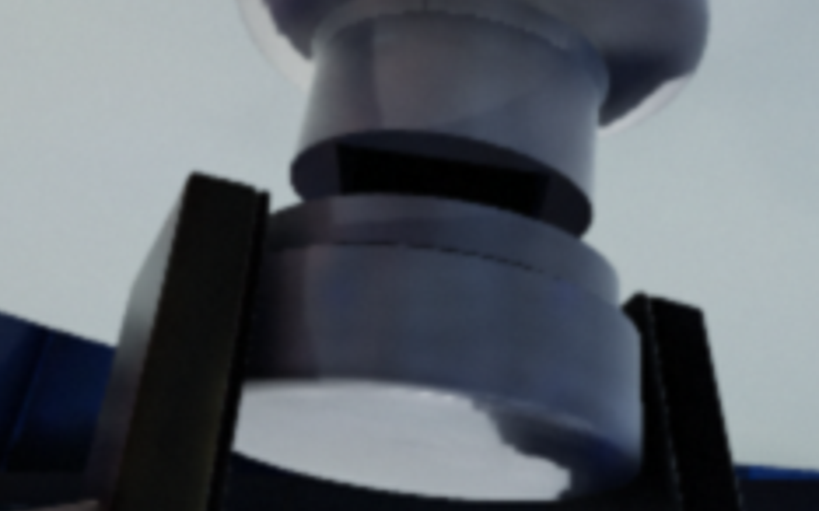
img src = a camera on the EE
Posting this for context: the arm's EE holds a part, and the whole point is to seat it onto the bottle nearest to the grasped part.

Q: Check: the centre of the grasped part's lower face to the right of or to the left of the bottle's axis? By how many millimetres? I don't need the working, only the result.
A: right, 0.2 mm

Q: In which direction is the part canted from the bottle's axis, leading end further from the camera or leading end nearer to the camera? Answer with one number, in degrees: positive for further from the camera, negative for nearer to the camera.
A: 1

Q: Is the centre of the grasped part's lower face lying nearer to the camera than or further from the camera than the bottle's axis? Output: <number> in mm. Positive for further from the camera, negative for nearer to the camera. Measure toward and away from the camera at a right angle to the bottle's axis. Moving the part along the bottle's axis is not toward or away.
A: -2.6
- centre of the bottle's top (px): [439, 201]
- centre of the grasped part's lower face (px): [430, 274]
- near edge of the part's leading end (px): [441, 198]
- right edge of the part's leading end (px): [616, 298]
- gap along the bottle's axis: 8.5 mm
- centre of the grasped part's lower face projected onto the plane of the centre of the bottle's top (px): [442, 192]
